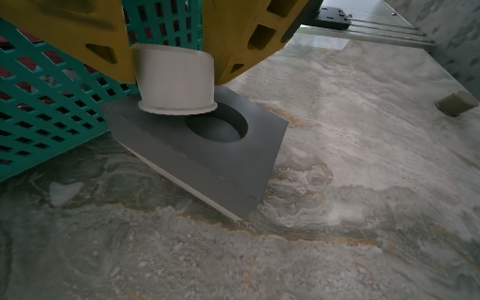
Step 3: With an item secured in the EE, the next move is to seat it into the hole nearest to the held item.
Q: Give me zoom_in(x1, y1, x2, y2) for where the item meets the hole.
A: zoom_in(40, 0, 310, 270)
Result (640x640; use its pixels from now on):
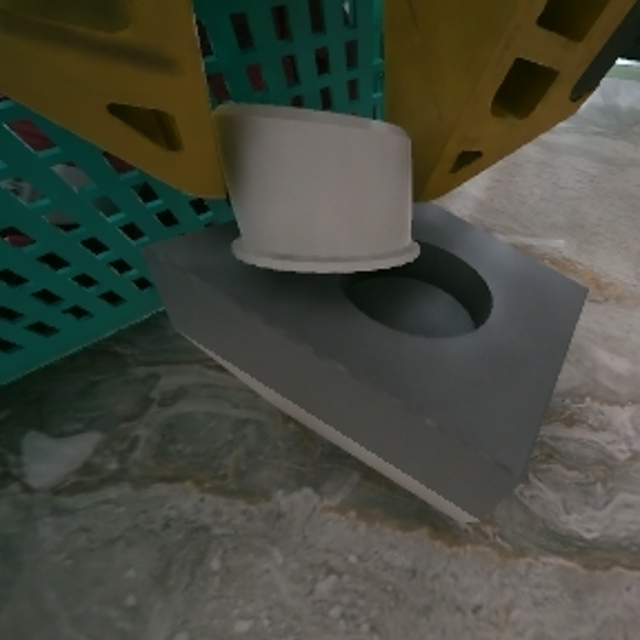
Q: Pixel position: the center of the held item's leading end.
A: (334, 249)
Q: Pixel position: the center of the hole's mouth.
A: (420, 281)
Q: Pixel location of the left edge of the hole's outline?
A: (337, 263)
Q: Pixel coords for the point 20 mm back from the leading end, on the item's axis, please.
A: (319, 126)
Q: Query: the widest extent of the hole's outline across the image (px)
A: 161 px
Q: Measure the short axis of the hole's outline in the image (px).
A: 92 px
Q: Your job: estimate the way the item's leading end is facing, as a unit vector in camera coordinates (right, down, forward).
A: [-0.08, 0.87, 0.48]
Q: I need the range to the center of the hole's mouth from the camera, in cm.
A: 8.2 cm
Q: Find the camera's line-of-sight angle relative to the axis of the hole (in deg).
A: 55°
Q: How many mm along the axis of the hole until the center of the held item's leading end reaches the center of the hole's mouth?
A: 7 mm
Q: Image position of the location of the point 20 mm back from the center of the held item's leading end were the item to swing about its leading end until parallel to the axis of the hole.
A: (338, 137)
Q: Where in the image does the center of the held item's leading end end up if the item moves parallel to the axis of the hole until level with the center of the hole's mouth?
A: (333, 276)
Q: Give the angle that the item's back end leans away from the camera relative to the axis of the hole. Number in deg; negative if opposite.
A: +19
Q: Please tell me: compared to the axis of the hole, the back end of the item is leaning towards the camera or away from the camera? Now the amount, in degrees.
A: away, 19°
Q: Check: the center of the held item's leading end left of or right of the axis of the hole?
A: left
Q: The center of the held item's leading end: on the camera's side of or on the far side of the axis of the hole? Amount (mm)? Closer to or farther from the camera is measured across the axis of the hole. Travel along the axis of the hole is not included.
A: camera's side, 5 mm
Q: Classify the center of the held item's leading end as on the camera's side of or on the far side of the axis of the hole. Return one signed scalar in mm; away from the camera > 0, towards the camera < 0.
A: -5
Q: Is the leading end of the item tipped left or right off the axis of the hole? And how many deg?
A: right, 11°
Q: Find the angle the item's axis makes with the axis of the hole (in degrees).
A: 22°
